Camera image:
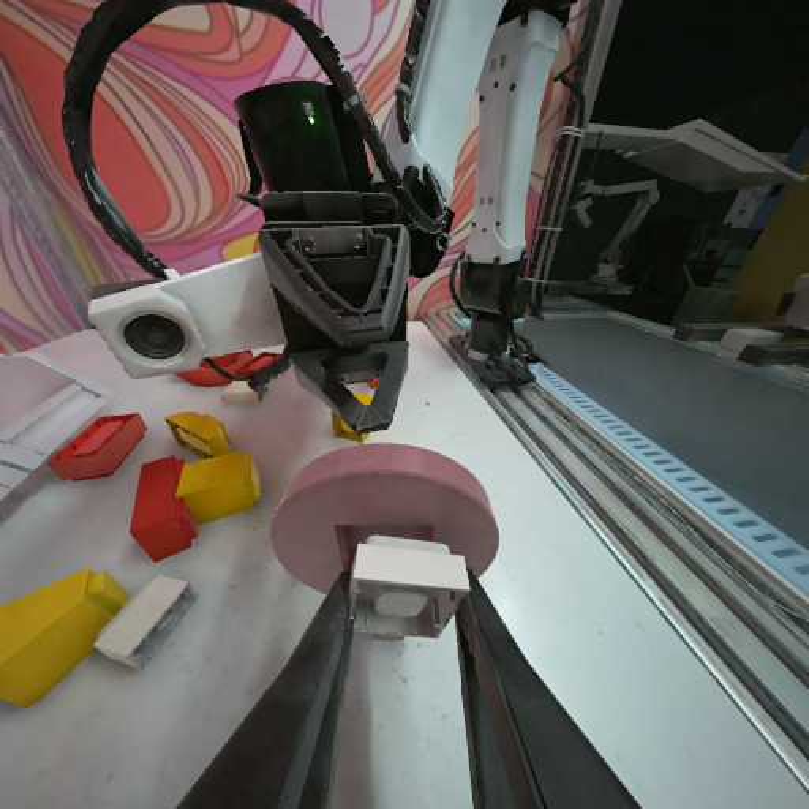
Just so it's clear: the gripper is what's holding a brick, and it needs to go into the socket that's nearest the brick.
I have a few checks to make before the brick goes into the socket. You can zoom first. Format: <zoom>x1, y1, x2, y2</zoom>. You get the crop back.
<zoom>270, 410, 550, 690</zoom>
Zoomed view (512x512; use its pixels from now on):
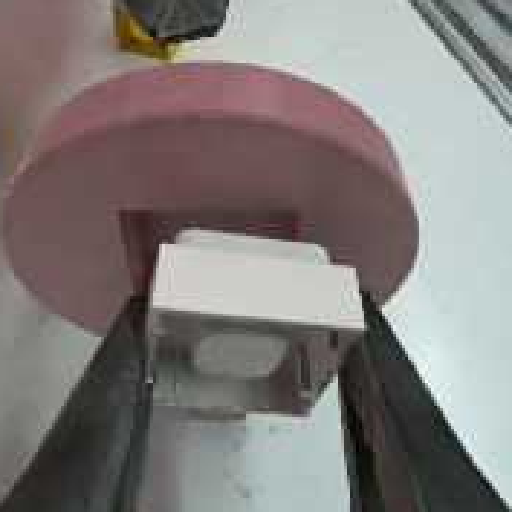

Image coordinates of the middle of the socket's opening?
[210, 261]

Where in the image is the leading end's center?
[239, 279]

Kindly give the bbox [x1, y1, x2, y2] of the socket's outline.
[116, 209, 299, 305]

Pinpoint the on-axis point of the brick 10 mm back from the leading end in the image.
[238, 339]

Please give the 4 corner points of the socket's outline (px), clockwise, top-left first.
[116, 209], [299, 210], [289, 305], [135, 304]

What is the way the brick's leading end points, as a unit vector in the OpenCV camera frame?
[-0.01, -0.52, 0.86]

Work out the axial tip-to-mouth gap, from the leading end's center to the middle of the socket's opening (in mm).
6 mm

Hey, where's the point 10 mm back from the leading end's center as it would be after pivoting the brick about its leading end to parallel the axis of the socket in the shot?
[238, 339]

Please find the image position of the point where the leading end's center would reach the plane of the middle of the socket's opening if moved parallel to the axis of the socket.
[239, 249]

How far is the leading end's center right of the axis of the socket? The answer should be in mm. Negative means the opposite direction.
6

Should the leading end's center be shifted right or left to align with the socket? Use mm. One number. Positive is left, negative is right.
6

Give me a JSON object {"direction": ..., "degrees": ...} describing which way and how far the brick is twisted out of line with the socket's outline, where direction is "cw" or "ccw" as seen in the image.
{"direction": "cw", "degrees": 11.9}

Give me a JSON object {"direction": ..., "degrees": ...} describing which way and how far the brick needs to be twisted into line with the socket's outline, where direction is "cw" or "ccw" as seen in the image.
{"direction": "ccw", "degrees": 11.9}

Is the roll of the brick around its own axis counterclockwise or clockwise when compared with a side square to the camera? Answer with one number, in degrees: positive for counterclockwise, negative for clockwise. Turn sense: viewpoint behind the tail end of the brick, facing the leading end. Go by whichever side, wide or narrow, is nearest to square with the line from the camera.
-12.1

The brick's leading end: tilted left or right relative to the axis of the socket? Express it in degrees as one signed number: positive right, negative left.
-0.4

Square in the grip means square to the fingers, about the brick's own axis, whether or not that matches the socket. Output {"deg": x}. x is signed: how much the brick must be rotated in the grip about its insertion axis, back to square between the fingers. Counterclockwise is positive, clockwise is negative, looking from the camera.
{"deg": 12.0}

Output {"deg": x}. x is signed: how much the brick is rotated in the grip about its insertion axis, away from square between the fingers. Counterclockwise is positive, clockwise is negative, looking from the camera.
{"deg": -12.0}

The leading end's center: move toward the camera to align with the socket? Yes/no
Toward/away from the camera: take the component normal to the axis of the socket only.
No
